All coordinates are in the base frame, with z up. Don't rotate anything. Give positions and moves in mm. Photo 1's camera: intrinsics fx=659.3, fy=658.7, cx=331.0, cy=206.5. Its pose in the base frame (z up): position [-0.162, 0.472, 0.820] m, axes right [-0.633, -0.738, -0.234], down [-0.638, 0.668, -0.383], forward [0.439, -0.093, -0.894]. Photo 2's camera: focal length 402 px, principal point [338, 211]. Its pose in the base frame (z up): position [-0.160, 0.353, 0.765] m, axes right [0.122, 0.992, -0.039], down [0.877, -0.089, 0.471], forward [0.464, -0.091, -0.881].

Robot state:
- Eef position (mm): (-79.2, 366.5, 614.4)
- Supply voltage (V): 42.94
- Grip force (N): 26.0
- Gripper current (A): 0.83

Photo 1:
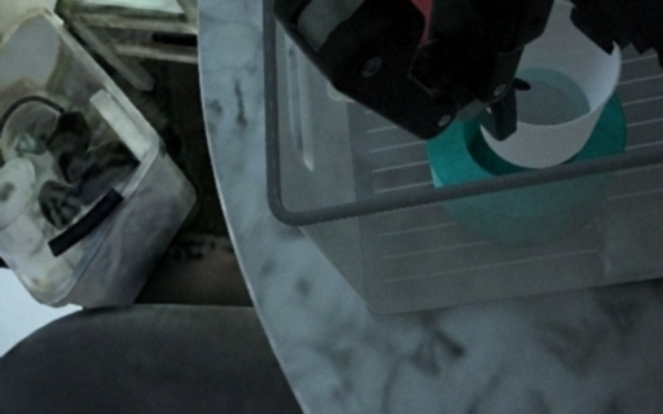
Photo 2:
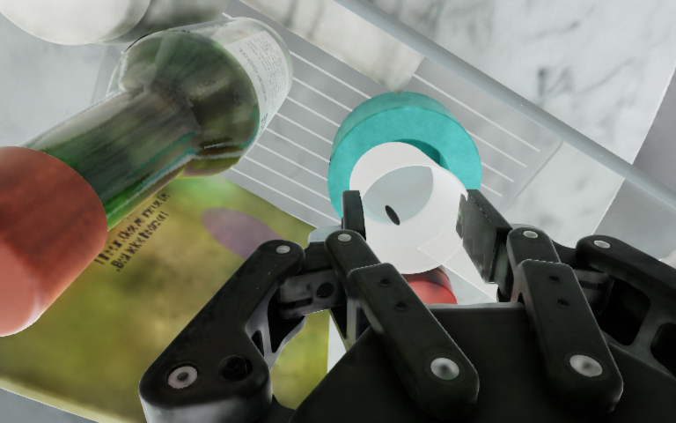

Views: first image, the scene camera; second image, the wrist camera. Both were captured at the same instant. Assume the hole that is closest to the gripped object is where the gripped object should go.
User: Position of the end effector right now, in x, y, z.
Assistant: (-79.2, 366.5, 614.4)

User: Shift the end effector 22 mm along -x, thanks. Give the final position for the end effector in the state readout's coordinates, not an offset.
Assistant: (-101.2, 366.5, 614.4)

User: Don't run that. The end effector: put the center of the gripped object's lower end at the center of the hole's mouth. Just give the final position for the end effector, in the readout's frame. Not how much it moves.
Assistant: (-78.0, 372.5, 611.1)

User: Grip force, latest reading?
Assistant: 26.0 N
